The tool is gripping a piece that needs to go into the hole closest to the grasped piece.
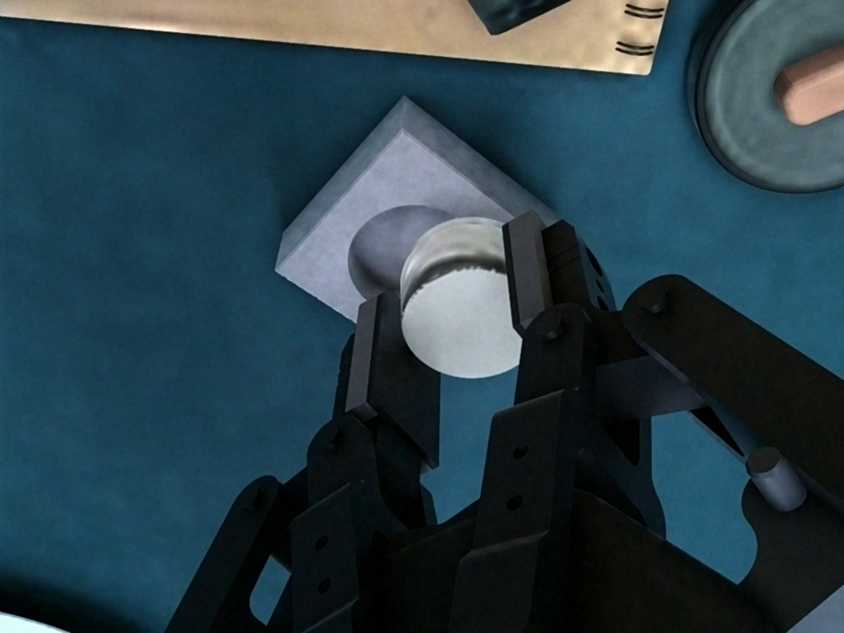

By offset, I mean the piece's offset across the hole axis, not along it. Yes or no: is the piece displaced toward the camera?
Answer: Yes
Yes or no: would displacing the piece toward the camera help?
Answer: No
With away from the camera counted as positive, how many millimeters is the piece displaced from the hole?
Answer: -11 mm
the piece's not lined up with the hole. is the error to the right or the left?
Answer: to the right
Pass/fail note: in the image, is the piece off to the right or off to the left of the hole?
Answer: Off to the right
